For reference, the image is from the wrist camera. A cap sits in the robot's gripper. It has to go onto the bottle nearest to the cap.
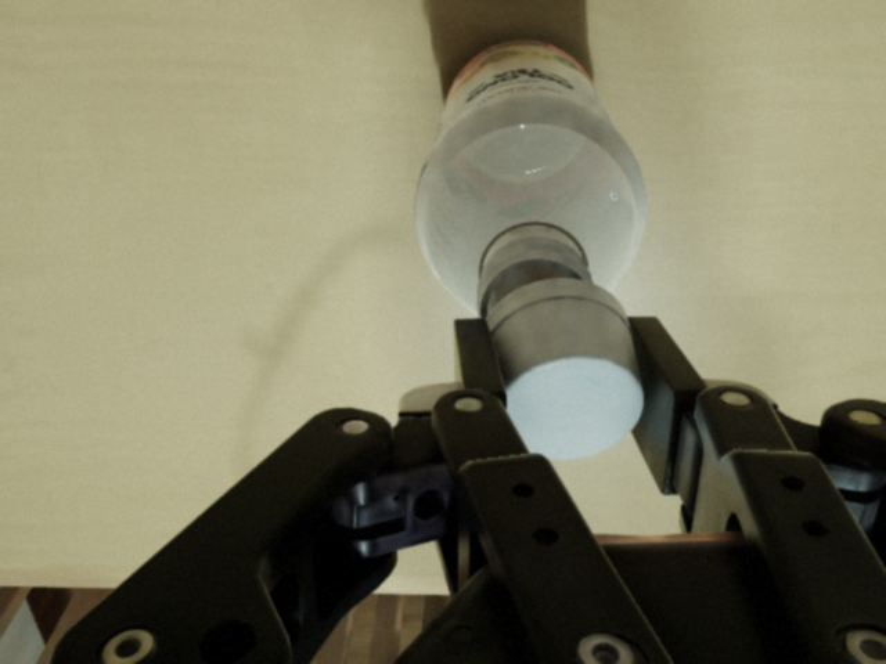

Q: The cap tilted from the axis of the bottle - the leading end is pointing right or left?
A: Left

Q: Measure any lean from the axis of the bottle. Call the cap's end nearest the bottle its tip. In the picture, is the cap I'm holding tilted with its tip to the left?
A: Yes

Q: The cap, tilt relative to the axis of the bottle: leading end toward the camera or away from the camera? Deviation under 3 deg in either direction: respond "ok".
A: Toward

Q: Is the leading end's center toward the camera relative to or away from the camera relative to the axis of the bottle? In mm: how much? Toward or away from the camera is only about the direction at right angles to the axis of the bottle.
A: Away, 5 mm

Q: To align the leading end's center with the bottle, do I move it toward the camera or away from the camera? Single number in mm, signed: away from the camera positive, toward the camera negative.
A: -5

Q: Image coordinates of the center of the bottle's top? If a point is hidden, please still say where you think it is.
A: (536,311)

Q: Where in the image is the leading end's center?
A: (553,337)

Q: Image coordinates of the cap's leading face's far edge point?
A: (557,390)

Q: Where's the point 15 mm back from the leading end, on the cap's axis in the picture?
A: (563,384)

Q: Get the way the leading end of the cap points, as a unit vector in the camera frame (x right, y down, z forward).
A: [-0.03, -0.64, 0.77]

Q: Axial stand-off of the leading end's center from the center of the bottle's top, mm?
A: 4 mm

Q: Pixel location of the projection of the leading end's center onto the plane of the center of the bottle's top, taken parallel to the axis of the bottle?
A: (552,330)
